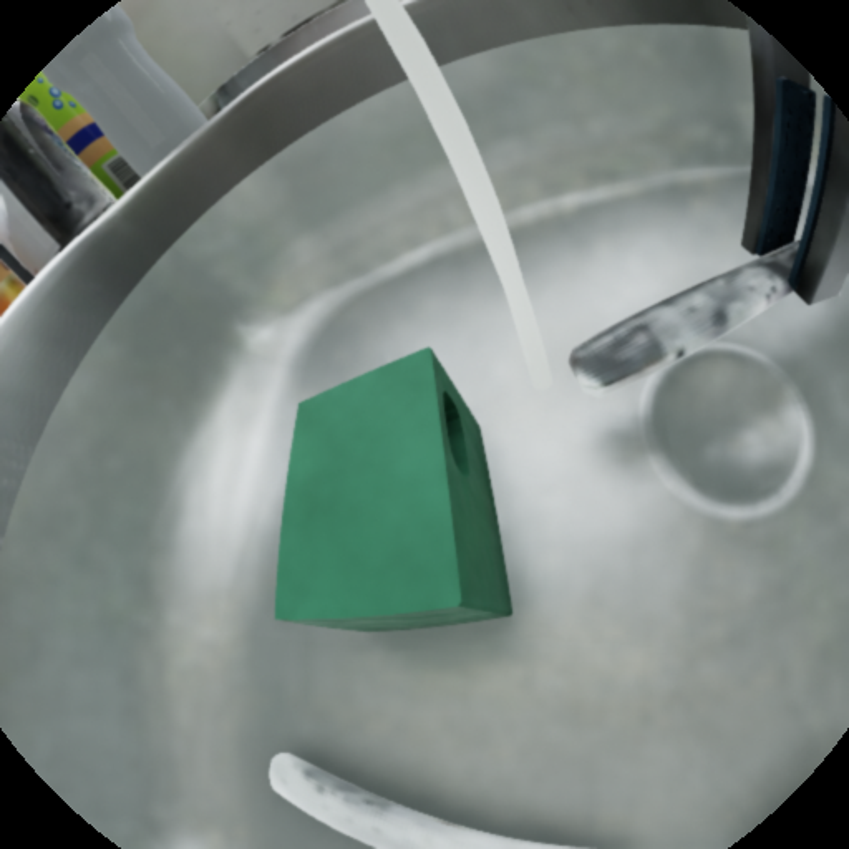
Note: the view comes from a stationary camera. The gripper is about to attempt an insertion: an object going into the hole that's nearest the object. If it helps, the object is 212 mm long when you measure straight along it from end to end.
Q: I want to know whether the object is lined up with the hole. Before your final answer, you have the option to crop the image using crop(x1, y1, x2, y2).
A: crop(340, 180, 830, 670)
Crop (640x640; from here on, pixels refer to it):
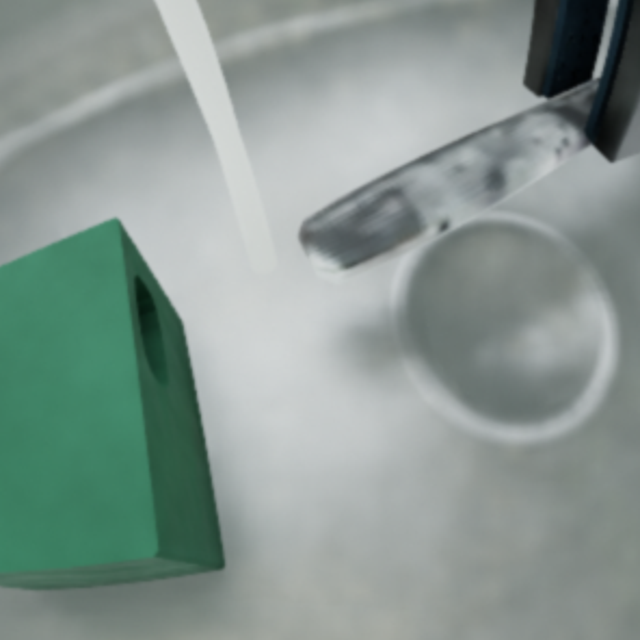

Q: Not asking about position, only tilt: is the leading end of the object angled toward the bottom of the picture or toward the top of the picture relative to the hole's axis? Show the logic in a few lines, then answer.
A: Leading end at (307, 256)
50 mm back along its center line: (508, 154)
If it were straight, that would be at (516, 183)
The difference has a component of 29.2 px toward the top of the picture
At about 5.0 px/mm, that's 29.2 / 5.0 = 5.8 mm
Its back end leans asin(5.8 / 50) = 7° that way, so its leading end points toward the bottom of the picture
=> down

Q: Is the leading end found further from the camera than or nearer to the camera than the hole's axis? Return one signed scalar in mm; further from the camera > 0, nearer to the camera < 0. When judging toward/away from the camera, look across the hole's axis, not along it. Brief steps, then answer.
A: Leading end at (307, 256), hole at (151, 330)
Gap along the axis ≈ 30.7 mm
Pushed straight in, it lands at (158, 307)
Its miss has a component of 13.4 px further from the camera
Scale that way ≈ 1.19 px/mm
Offset = 13.4 / 1.19 = 11.3 mm
=> +11.3

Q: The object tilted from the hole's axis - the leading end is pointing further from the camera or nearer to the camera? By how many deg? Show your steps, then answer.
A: If it were straight, the object would be seen about 97° from end-on
It's seen about 96° from end-on
Its back end leans 97 - 96 = 1° nearer to the camera, so its leading end points further from the camera
=> 1 degree further

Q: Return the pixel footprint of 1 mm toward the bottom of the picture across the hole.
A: 5.8

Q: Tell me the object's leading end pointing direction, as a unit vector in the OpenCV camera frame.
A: [-0.85, 0.42, 0.33]

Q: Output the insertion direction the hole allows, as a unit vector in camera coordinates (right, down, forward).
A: [-0.90, 0.31, 0.31]

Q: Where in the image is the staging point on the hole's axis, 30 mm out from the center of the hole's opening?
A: (318, 273)
